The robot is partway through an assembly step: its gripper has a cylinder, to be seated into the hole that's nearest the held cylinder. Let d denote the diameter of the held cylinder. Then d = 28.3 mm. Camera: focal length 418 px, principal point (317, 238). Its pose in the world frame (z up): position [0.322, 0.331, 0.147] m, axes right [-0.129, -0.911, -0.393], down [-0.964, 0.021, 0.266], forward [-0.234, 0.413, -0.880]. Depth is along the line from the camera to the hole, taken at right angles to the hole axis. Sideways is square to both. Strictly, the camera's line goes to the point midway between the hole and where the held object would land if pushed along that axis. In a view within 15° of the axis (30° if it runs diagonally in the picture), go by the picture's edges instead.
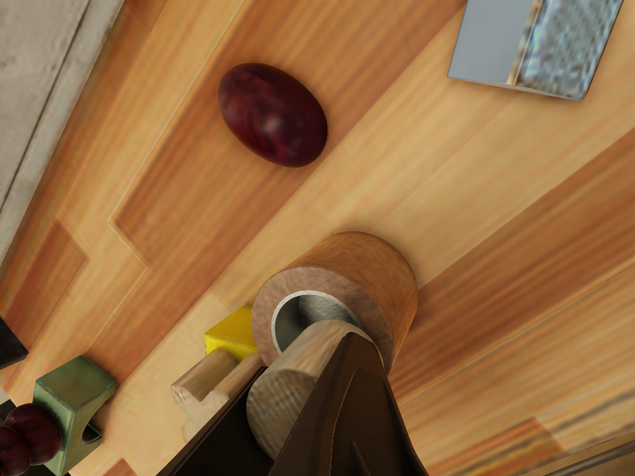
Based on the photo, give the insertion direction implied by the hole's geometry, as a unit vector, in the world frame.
[0.00, 0.00, -1.00]
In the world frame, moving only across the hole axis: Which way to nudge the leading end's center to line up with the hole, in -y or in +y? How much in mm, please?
+y, 7.6 mm
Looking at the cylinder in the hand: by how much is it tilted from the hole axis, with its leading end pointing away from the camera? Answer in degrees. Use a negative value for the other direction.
4
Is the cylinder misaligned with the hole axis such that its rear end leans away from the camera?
no
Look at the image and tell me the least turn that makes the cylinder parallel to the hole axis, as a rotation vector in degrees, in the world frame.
[-2, -4, 0]
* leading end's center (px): (338, 363)
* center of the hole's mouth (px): (316, 338)
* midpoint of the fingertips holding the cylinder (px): (311, 356)
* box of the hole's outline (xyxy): [274, 294, 362, 381]
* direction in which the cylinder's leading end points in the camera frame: [0.36, -0.20, 0.91]
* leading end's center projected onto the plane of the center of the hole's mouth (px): (341, 357)
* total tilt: 4°
